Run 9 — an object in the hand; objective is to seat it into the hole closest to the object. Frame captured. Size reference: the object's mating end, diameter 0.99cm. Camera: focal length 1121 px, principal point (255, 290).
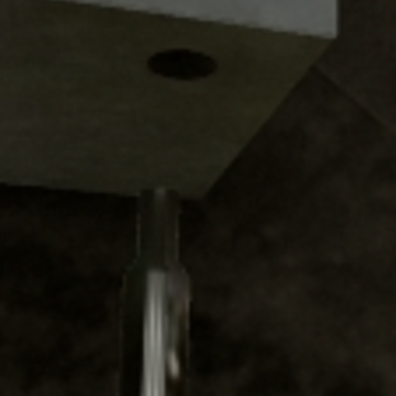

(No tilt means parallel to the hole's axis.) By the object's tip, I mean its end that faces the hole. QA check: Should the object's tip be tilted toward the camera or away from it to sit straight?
The tip should be tilted 4° away from the camera.
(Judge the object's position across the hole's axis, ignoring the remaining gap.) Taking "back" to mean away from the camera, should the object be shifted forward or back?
forward
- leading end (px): (159, 193)
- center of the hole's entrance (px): (182, 65)
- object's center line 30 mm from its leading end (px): (152, 394)
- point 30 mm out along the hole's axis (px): (176, 257)
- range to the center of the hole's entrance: 17.3 cm
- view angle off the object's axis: 77°
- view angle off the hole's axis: 66°
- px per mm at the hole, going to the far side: 2.8
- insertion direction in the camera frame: [0.01, -0.98, 0.22]
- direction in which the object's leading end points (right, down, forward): [0.02, -0.99, 0.15]
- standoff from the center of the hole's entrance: 19.4 mm
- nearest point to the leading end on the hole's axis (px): (178, 187)
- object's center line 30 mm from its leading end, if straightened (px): (153, 392)
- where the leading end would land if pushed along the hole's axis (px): (163, 72)
